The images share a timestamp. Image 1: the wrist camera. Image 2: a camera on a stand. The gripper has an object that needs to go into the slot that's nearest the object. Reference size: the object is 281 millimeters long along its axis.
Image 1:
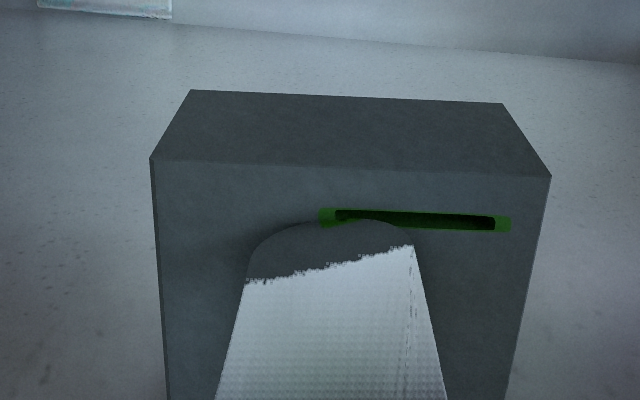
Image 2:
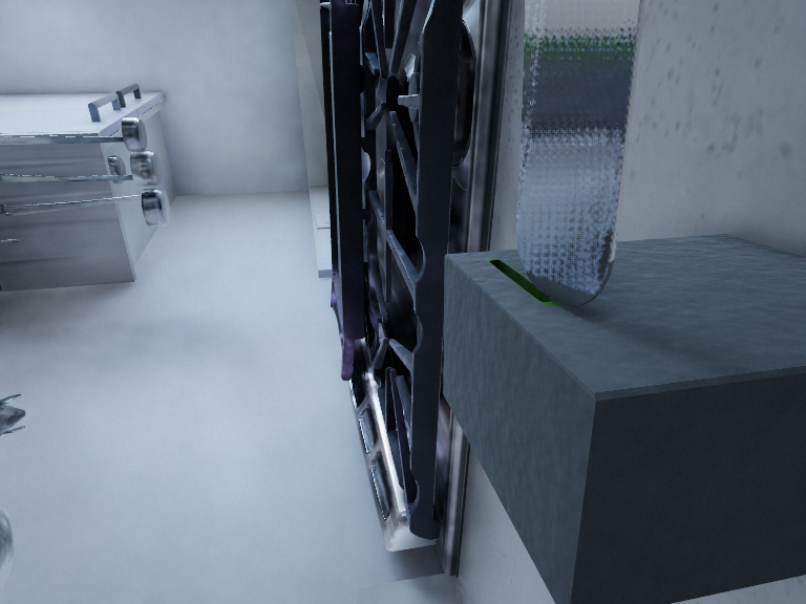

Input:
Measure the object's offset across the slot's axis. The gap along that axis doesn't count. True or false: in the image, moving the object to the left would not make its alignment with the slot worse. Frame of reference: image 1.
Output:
False
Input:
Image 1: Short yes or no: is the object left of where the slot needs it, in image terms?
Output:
Yes
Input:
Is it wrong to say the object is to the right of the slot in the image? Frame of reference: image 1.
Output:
Yes
